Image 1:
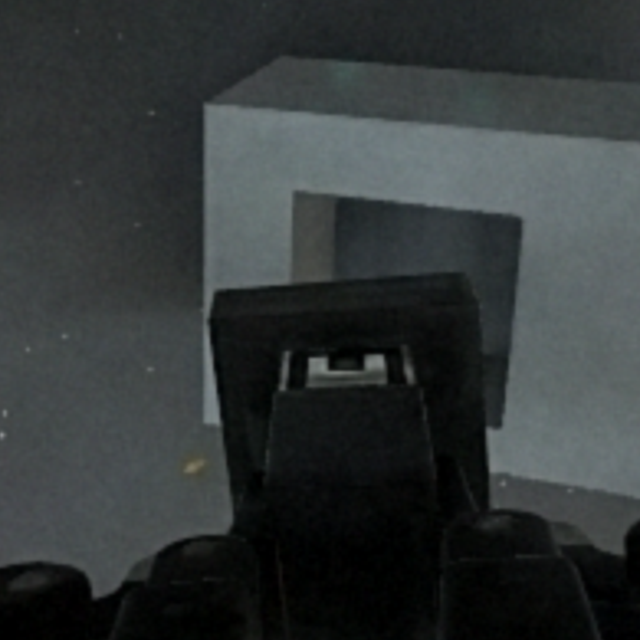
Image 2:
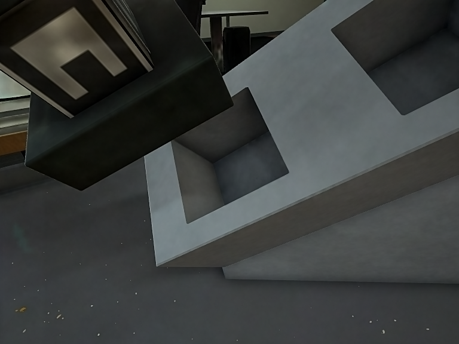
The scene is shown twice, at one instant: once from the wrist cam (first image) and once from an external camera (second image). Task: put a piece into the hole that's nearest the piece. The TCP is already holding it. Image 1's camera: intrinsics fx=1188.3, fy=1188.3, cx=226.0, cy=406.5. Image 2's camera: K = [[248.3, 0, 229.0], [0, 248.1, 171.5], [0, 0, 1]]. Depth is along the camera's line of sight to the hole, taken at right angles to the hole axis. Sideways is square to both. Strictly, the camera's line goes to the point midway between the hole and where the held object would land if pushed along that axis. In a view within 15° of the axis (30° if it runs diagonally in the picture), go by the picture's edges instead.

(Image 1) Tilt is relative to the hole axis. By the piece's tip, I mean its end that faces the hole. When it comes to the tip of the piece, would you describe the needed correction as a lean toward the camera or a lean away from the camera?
Toward
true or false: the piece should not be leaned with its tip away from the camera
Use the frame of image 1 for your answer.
true
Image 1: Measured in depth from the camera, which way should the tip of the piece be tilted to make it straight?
Toward the camera
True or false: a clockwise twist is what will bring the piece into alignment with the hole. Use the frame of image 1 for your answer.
True
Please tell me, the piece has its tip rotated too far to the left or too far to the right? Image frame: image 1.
Too far to the left.
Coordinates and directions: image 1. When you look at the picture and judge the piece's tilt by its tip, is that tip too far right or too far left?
The tip is too far left.
